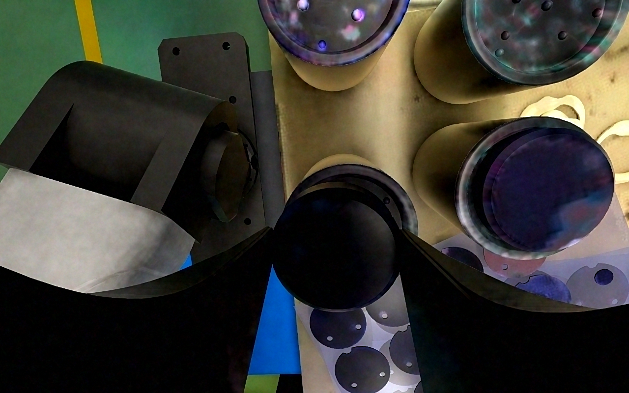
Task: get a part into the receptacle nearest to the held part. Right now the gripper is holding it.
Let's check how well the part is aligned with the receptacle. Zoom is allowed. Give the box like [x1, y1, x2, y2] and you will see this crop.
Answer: [200, 130, 450, 380]
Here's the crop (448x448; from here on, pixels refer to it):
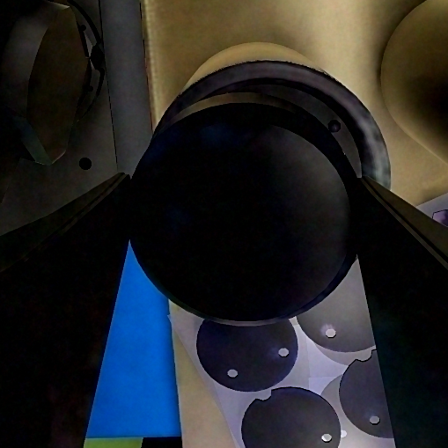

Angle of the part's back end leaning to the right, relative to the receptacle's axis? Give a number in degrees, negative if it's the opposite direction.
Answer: -1

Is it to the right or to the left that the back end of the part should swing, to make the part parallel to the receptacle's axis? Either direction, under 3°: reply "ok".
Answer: ok

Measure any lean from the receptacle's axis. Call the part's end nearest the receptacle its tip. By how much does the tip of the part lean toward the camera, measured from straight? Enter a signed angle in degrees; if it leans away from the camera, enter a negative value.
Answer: 2°

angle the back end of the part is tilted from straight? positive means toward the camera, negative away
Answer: -2°

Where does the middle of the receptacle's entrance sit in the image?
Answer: (265, 184)

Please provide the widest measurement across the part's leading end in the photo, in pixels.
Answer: 217

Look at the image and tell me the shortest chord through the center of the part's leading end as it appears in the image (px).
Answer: 203

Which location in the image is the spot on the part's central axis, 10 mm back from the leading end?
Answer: (243, 212)

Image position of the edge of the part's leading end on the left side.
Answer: (137, 205)

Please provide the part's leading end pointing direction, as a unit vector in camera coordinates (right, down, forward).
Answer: [0.07, -0.22, 0.97]

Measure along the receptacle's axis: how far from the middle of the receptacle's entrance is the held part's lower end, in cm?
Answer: 1.31 cm

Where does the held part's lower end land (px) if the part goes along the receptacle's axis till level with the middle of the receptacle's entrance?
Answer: (243, 184)

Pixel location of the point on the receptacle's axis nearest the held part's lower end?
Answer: (267, 199)

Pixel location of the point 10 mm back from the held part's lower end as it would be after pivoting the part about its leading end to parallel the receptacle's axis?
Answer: (243, 211)

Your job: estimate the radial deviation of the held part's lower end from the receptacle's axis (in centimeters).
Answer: 0.65

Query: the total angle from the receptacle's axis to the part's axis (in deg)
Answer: 2
